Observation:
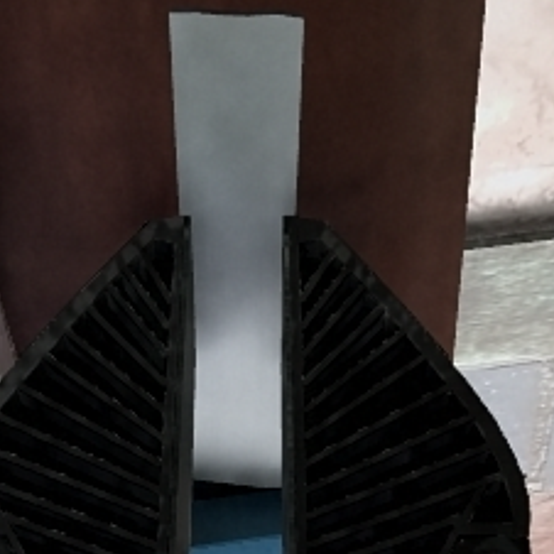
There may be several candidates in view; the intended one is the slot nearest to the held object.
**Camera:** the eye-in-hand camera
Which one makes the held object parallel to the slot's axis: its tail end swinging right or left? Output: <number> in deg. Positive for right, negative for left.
-4
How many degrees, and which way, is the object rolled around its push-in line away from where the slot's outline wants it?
13° clockwise.
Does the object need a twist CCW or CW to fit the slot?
It needs a 13° twist CCW.
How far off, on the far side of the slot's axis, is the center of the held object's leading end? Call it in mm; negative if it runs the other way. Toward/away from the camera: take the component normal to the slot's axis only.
-0.4
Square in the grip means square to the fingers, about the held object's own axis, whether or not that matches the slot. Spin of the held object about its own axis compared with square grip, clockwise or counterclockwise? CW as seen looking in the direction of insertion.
Clockwise
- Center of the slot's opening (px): [239, 488]
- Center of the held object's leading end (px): [238, 482]
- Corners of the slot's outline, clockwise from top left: [189, 489], [286, 476], [289, 488], [191, 501]
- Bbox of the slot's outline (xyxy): [189, 476, 289, 501]
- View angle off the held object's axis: 40°
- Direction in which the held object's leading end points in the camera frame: [-0.01, 0.66, 0.75]
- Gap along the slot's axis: 2.0 mm
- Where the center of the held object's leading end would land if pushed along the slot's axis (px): [239, 490]
